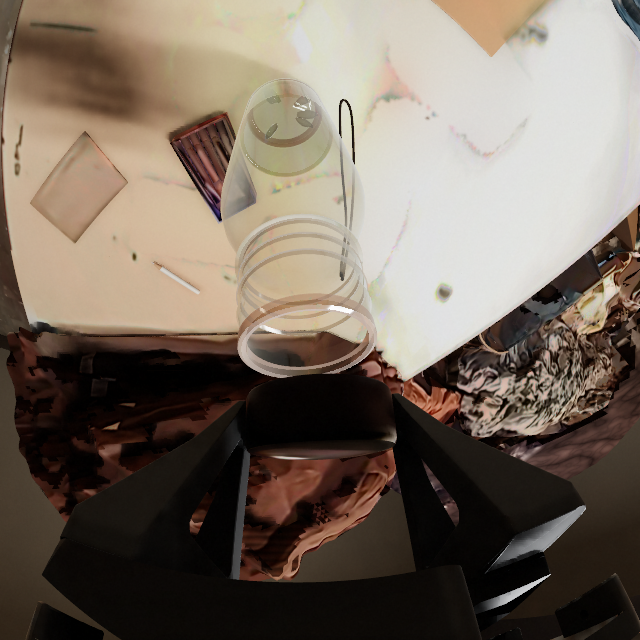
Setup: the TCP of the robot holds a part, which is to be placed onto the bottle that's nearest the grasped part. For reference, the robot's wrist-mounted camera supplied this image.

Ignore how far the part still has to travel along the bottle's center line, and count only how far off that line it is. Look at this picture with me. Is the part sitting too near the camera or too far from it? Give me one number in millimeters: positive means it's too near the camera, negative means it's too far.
-21.2 mm

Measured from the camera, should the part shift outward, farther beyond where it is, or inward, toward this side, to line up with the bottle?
Inward

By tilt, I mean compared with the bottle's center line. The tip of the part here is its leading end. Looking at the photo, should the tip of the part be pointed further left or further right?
It should be pointed further left.

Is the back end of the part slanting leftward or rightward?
It slants leftward.

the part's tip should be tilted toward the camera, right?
no

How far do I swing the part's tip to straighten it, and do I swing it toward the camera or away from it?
4°, away from the camera

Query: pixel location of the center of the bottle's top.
(308, 350)

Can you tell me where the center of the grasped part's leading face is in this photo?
(319, 399)

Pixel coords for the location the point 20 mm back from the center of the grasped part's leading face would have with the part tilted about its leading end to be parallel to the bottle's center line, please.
(325, 451)

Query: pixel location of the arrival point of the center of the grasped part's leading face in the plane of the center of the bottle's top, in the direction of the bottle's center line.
(316, 376)
